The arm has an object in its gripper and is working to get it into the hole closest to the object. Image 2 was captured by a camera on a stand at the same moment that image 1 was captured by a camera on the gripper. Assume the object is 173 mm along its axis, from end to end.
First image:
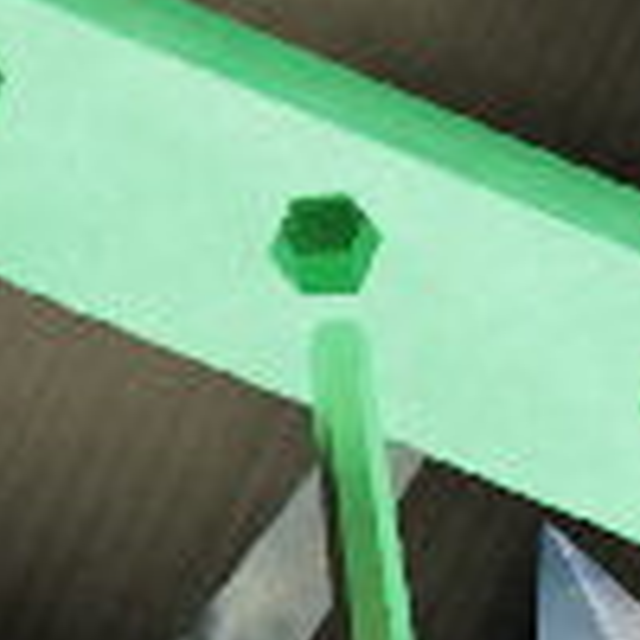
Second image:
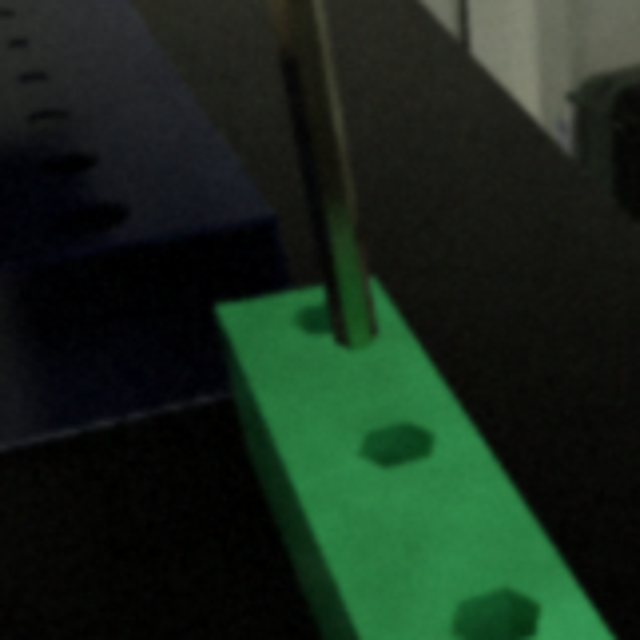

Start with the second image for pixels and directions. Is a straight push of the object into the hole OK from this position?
No. Move the object 3 mm right and 2 mm away from the camera. Then push it straight in.
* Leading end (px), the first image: [337, 342]
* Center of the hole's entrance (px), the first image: [325, 245]
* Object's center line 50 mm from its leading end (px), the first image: [381, 552]
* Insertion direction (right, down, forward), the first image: [-0.05, -0.09, 0.99]
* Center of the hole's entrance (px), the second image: [397, 444]
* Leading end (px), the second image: [357, 343]
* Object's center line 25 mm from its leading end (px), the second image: [328, 111]
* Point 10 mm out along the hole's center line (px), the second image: [386, 371]
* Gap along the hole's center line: 15 mm
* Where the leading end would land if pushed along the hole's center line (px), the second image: [375, 458]
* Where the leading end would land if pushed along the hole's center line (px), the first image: [328, 287]
